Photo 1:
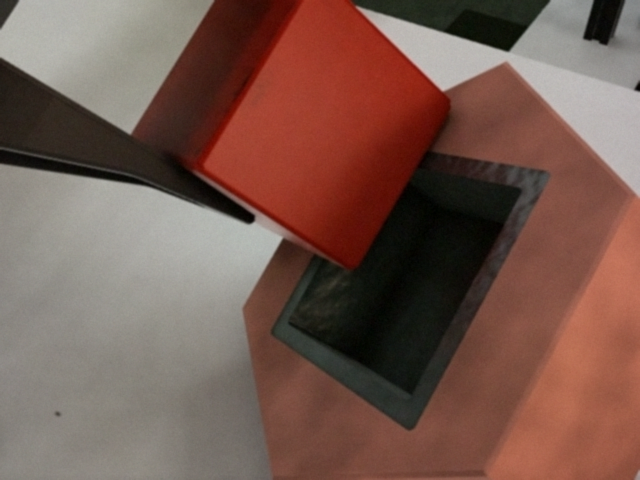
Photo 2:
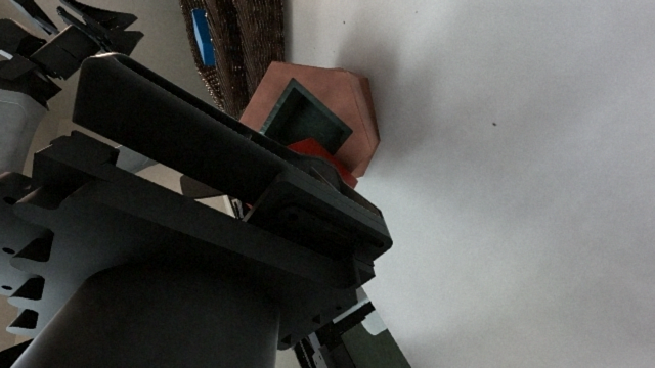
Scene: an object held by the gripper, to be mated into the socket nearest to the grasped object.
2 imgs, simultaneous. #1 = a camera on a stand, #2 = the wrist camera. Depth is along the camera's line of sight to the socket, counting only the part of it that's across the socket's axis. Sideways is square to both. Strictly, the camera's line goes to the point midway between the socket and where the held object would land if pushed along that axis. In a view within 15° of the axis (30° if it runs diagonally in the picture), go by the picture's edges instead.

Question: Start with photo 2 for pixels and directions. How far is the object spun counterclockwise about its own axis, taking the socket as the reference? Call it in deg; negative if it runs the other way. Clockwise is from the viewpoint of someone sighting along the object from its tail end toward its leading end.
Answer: -1
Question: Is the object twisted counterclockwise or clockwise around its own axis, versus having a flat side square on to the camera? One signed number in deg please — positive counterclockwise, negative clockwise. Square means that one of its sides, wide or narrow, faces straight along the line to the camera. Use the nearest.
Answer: 6
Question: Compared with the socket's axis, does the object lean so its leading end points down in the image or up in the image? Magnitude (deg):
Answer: 0°
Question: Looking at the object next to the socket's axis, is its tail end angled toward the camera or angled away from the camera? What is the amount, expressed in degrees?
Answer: 0°
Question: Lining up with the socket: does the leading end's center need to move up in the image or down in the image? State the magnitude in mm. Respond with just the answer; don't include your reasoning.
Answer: up, 37.6 mm
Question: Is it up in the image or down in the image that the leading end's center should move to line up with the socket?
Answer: up
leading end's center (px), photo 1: [350, 171]
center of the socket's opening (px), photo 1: [391, 263]
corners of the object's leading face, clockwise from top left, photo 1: [347, 90], [456, 102], [355, 274], [264, 228]
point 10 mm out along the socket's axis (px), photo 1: [363, 244]
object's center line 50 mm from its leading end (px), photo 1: [210, 64]
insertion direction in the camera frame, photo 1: [0.69, 0.45, 0.56]
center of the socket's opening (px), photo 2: [300, 135]
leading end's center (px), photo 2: [316, 180]
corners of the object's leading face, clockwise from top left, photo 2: [312, 136], [359, 180], [320, 219], [278, 179]
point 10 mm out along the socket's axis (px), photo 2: [295, 136]
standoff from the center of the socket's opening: 1.3 mm
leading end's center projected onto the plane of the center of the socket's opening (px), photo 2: [317, 179]
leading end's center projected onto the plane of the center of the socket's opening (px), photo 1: [354, 174]
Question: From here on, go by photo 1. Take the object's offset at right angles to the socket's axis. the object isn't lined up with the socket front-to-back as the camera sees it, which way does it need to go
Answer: forward, toward the camera
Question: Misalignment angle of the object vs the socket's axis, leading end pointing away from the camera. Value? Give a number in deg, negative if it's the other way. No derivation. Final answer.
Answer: 0
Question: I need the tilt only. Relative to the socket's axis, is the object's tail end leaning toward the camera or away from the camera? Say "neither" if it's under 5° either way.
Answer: neither
